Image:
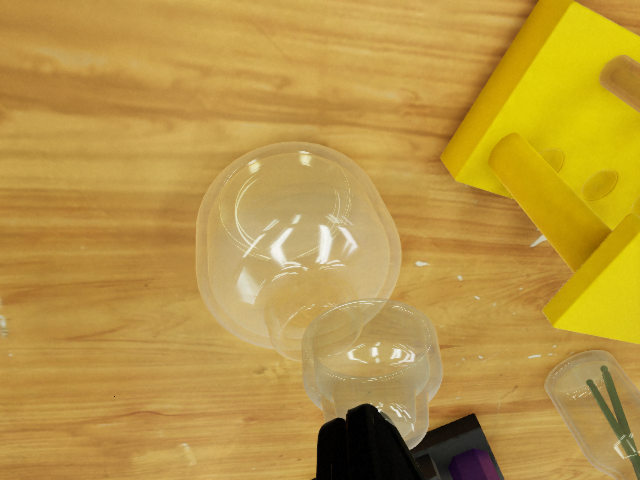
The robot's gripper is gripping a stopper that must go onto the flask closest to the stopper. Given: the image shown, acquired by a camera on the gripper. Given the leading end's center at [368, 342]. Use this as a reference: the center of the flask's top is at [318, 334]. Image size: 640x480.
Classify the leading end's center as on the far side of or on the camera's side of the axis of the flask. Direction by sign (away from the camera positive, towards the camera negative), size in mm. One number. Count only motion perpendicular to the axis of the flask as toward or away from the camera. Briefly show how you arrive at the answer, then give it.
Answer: Leading end at [368, 342], flask at [318, 334]
Gap along the axis ≈ 15.4 mm
Pushed straight on, it lands at [355, 303]
Its miss has a component of 19.1 px towards the camera
Scale that way ≈ 2.08 px/mm
Offset = 19.1 / 2.08 = 9.2 mm
Answer: -9.2
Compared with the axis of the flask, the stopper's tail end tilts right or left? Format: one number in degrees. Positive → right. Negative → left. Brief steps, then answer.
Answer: Leading end at [368, 342]
20 mm back along its center line: [374, 403]
If it were straight, that would be at [388, 400]
The difference has a component of 14.0 px left
At about 3.82 px/mm, that's 14.0 / 3.82 = 3.7 mm
Its tail end leans asin(3.7 / 20) = 11° that way, so its leading end points right
Answer: -11
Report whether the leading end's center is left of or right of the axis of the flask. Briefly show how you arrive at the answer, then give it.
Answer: Leading end at [368, 342], flask at [318, 334]
Gap along the axis ≈ 15.4 mm
Pushed straight on, it lands at [355, 303]
Its miss has a component of 44.5 px right
Scale that way ≈ 3.17 px/mm
Offset = 44.5 / 3.17 = 14.0 mm
Answer: Right
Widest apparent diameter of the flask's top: 92 px
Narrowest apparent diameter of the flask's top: 59 px
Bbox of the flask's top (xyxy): [272, 302, 362, 363]
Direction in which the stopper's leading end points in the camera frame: [-0.01, -0.66, 0.75]
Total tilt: 11 deg
